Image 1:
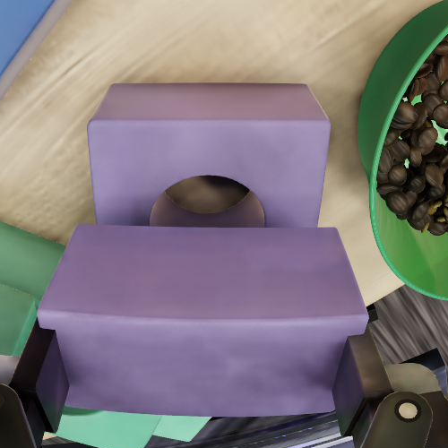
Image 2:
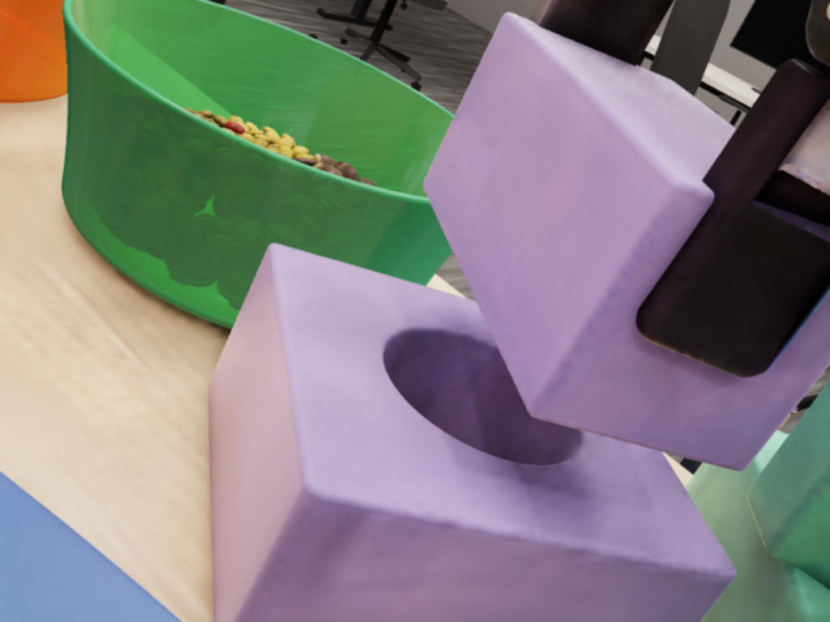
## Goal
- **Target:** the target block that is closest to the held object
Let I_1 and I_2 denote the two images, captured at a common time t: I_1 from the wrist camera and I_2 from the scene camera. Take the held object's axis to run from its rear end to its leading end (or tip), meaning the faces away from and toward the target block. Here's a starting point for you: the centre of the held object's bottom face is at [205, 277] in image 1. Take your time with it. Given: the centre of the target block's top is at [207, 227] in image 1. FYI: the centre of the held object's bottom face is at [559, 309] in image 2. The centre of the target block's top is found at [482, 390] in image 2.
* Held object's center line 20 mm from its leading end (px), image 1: [203, 323]
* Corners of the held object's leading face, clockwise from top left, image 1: [74, 221], [337, 224], [318, 319], [90, 315]
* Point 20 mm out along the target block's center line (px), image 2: [532, 299]
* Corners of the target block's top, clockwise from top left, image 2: [269, 235], [586, 331], [746, 581], [304, 491]
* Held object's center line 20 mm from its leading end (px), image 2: [616, 211]
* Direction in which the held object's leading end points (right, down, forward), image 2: [-0.41, 0.81, 0.42]
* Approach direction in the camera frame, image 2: [-0.40, 0.82, 0.41]
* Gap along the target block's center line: 20.0 mm
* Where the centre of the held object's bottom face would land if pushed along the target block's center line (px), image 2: [509, 399]
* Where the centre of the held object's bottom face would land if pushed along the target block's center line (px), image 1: [205, 239]
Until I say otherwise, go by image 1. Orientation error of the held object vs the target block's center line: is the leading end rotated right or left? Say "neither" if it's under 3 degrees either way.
neither
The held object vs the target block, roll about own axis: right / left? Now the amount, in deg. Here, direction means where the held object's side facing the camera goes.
0.3 degrees left
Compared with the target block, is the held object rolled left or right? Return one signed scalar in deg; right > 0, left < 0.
-0.3
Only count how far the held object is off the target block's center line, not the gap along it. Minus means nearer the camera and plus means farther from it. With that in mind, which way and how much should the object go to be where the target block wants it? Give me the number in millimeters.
-5.4 mm
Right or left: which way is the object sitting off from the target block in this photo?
left
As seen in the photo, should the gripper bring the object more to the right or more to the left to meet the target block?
It should bring it more to the right.
